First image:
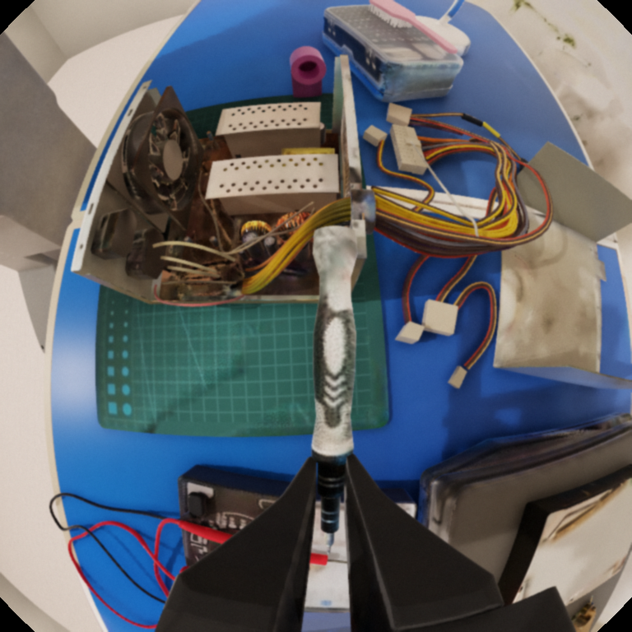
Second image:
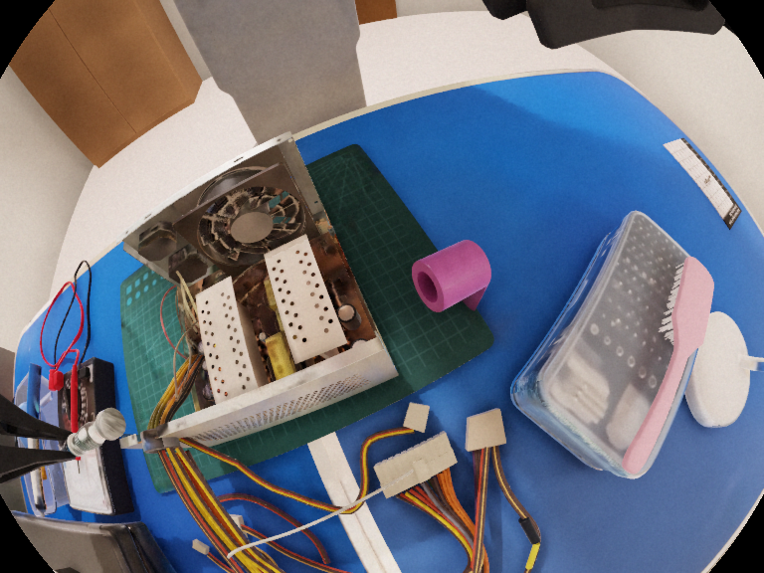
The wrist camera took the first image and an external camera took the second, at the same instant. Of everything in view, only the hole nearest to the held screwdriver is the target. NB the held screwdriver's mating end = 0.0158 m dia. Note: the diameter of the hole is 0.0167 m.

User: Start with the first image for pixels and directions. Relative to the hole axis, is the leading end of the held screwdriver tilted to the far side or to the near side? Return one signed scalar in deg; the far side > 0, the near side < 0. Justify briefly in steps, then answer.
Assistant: If it were straight, the held screwdriver would be seen about 52° from end-on
It's seen about 74° from end-on
Its back end leans 74 - 52 = 22° to the far side, so its leading end points to the near side
Answer: -22

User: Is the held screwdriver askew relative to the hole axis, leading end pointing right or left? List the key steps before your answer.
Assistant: Leading end at [335, 230]
50 mm back along its center line: [333, 370]
If it were straight, that would be at [356, 369]
The difference has a component of 26.5 px left
At about 3.11 px/mm, that's 26.5 / 3.11 = 8.5 mm
Its back end leans asin(8.5 / 50) = 10° that way, so its leading end points right
Answer: Right
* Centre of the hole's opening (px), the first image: [308, 70]
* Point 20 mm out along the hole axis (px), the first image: [310, 78]
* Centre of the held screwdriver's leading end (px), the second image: [114, 421]
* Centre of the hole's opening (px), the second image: [427, 287]
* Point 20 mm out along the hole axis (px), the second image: [391, 304]
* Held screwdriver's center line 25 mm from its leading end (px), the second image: [99, 430]
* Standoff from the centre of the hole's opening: 172.2 mm
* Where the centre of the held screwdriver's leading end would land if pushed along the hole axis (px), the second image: [423, 278]
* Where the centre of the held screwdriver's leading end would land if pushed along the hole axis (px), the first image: [303, 68]
